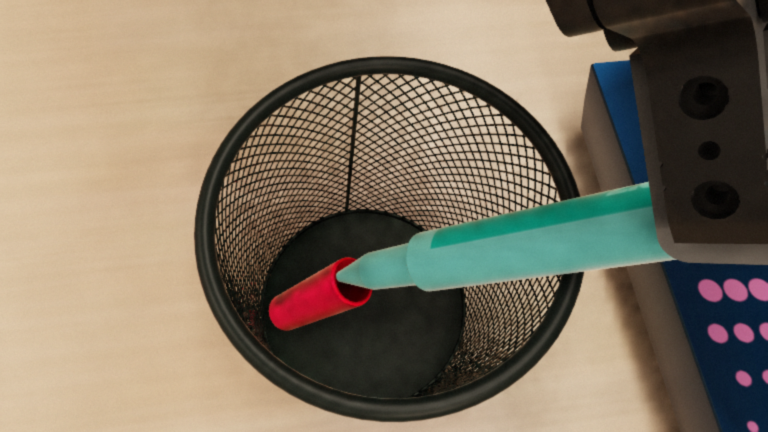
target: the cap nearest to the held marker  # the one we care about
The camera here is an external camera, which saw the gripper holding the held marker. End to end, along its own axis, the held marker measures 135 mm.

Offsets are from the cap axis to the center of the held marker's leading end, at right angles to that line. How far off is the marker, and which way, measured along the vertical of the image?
3.1 mm toward the top

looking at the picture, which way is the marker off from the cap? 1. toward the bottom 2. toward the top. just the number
2

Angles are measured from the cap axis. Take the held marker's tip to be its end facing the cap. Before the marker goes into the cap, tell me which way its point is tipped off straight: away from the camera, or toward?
Toward

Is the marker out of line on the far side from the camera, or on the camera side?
On the camera side, 7.4 mm.

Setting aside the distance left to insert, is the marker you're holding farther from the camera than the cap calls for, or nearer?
Nearer

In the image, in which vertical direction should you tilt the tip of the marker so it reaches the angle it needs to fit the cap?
Down

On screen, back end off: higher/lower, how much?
Lower, 10°

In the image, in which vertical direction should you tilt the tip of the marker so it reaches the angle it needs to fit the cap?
Down
